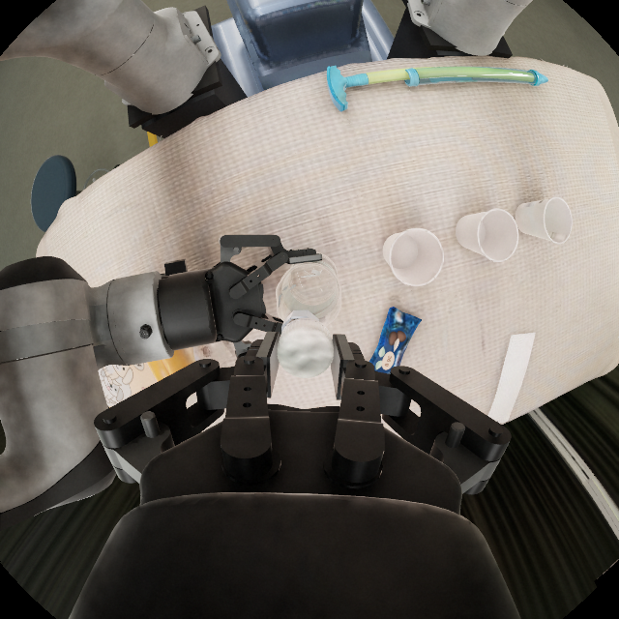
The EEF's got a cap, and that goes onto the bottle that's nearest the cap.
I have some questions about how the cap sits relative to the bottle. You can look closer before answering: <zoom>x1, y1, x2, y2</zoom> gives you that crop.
<zoom>250, 300, 350, 400</zoom>
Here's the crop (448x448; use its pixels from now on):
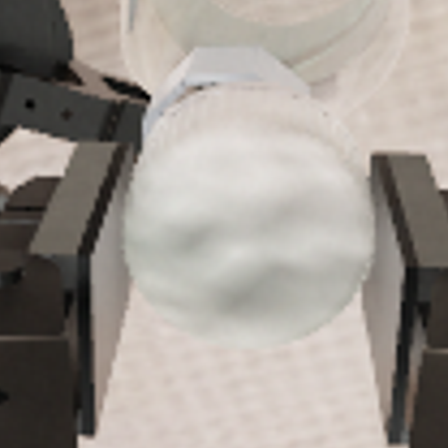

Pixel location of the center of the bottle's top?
(225, 151)

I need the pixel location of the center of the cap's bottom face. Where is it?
(250, 190)

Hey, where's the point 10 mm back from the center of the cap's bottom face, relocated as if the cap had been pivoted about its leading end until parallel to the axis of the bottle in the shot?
(244, 223)

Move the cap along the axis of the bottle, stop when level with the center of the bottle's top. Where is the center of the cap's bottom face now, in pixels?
(258, 143)

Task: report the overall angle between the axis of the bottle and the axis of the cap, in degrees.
4°
